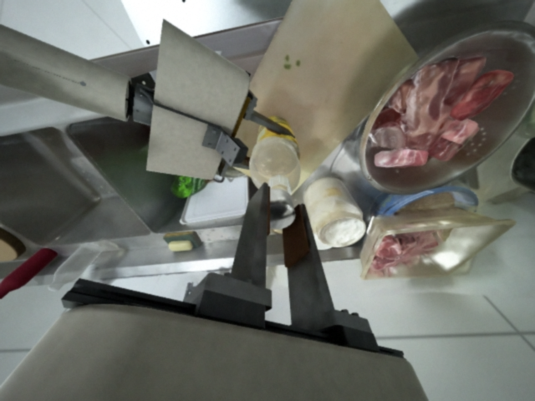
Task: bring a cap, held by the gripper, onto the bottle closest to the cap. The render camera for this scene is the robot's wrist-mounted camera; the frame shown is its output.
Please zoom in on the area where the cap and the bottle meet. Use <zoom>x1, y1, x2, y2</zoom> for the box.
<zoom>220, 140, 320, 240</zoom>
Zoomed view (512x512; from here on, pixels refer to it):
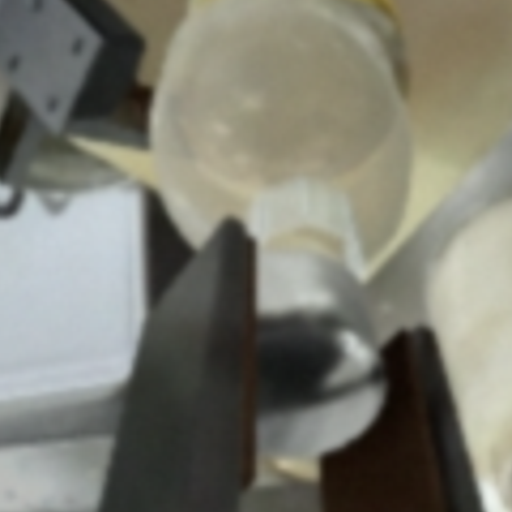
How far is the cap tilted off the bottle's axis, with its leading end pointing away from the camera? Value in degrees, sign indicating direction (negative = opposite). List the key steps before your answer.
If it were straight, the cap would be seen about 39° from end-on
It's seen about 39° from end-on
Its tail end leans 39 - 39 = 0°
Answer: 0
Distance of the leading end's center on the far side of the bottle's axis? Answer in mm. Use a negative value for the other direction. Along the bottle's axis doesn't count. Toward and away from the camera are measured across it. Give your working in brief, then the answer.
Leading end at (284, 320), bottle at (304, 272)
Gap along the axis ≈ 20.6 mm
Pushed straight on, it lands at (281, 251)
Its miss has a component of 22.0 px towards the camera
Scale that way ≈ 4.24 px/mm
Offset = 22.0 / 4.24 = 5.2 mm
Answer: -5.2
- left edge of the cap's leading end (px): (198, 327)
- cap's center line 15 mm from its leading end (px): (289, 379)
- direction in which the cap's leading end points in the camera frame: [-0.01, -0.62, 0.79]
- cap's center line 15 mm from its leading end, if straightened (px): (287, 380)
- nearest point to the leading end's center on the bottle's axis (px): (310, 341)
